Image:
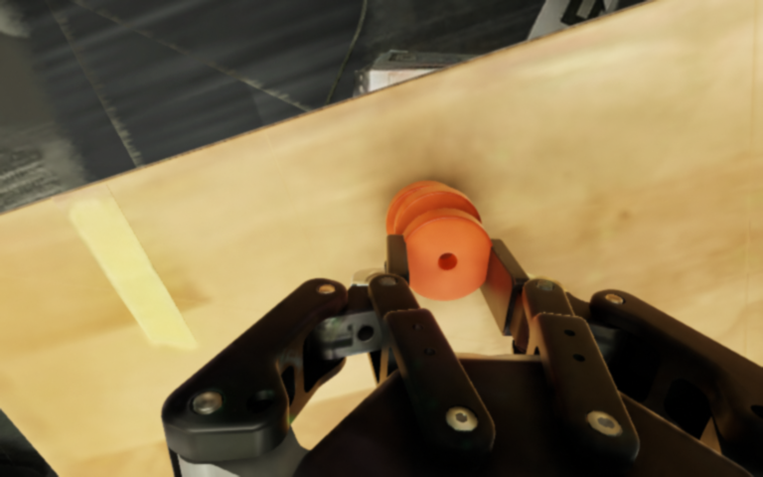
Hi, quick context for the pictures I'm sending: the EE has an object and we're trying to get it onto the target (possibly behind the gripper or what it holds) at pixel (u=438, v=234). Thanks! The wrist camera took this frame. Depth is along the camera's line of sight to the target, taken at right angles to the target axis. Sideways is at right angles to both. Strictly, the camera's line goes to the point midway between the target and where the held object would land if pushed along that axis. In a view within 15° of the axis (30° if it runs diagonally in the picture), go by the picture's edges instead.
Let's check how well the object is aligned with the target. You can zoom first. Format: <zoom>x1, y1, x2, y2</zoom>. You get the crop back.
<zoom>330, 150, 520, 340</zoom>
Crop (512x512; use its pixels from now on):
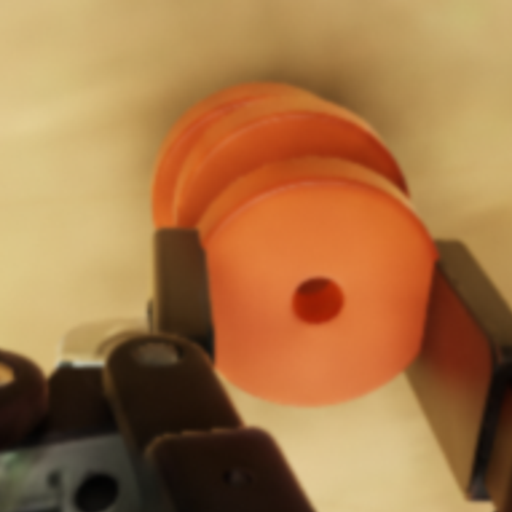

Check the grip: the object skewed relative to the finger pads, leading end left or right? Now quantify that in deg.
0.5° right

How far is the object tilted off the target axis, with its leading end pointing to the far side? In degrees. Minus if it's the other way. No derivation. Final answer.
-0.5

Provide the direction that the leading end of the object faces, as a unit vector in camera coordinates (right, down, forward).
[0.00, -0.39, 0.92]

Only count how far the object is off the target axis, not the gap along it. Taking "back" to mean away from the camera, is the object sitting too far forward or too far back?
too far back

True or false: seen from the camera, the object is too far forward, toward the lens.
False

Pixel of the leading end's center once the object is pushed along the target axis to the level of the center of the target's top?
(300, 252)

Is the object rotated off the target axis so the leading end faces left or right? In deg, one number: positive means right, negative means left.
0.5

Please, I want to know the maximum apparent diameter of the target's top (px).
239

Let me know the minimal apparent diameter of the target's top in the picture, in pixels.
217

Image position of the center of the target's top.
(294, 226)

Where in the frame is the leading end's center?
(305, 269)

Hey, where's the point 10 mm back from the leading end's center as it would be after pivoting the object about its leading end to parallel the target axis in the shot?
(315, 297)

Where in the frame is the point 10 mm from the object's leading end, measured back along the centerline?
(315, 298)

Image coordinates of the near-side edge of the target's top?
(256, 119)

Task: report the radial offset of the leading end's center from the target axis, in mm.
4.6
